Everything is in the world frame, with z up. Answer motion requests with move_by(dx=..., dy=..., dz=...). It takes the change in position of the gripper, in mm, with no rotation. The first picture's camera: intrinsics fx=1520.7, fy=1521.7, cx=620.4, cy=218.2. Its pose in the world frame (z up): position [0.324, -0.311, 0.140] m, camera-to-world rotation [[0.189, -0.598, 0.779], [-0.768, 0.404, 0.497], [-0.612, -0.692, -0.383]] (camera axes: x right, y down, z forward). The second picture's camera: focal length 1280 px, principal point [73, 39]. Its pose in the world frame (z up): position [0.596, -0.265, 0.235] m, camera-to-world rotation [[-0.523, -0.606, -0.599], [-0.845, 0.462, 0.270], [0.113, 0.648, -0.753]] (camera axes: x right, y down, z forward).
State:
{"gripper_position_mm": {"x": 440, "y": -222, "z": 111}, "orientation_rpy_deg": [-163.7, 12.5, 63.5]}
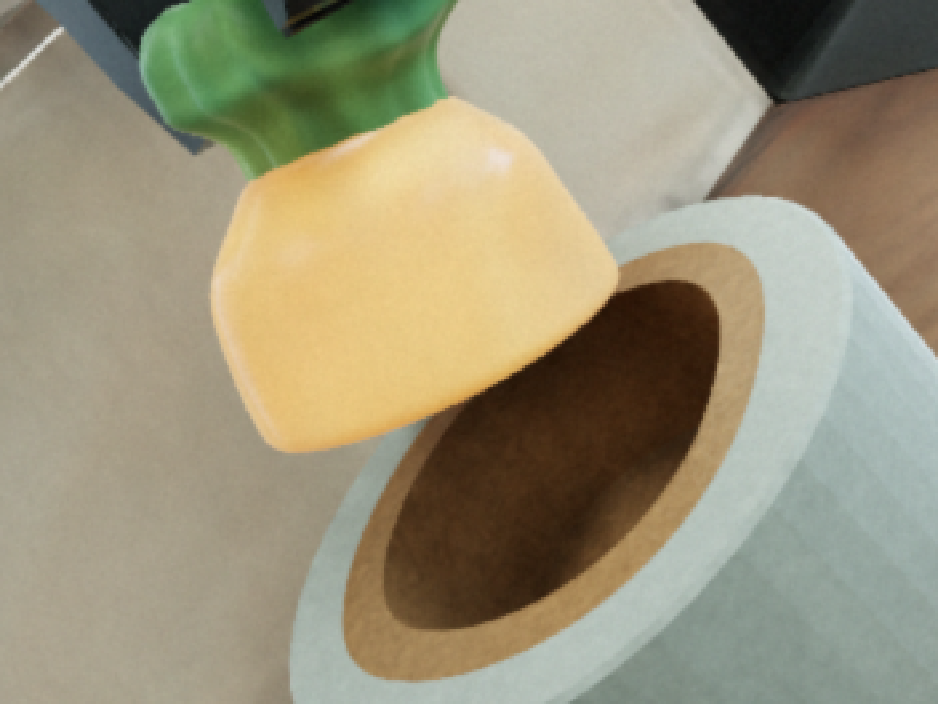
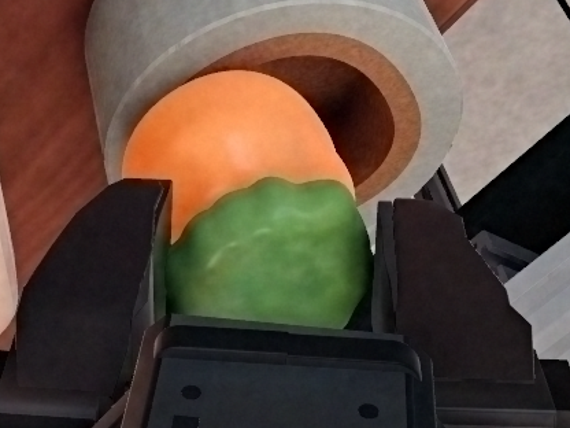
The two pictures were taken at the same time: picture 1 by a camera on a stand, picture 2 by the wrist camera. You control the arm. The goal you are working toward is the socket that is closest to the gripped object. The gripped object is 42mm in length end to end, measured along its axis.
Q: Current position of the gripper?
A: {"x": 440, "y": -222, "z": 111}

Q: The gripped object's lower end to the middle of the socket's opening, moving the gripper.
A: move_by(dx=-9, dy=-9, dz=-8)

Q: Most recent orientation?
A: [-163.7, 12.5, 63.5]
